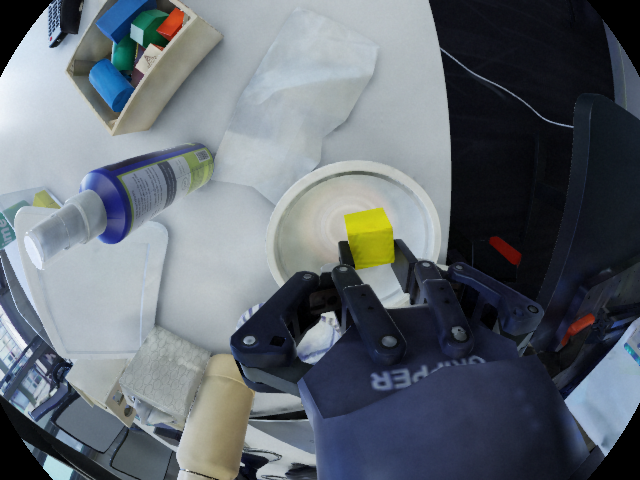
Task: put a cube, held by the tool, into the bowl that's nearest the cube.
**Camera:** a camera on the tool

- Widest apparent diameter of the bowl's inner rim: 159 px
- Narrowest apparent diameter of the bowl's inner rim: 140 px
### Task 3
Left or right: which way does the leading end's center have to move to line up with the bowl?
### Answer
Left
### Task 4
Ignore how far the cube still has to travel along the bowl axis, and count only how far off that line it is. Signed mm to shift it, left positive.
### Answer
13 mm
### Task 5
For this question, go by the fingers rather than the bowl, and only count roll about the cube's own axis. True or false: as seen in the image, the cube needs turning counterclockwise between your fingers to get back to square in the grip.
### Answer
False
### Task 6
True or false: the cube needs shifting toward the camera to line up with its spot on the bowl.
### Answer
False
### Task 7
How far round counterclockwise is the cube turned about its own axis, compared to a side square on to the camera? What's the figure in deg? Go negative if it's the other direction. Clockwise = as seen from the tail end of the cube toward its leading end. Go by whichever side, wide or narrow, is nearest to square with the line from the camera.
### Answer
-7
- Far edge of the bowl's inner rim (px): (374,309)
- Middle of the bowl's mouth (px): (356,252)
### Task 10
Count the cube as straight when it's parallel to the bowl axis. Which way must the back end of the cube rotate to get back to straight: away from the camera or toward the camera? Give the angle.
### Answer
Toward the camera, 7°
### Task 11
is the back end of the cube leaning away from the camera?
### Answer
yes
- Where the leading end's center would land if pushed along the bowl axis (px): (363,220)
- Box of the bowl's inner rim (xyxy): [275, 171, 432, 312]
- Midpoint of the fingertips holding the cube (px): (369,252)
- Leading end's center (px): (366,227)
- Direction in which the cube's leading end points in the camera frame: [0.00, -0.55, 0.84]
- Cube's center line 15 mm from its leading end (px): (369,238)
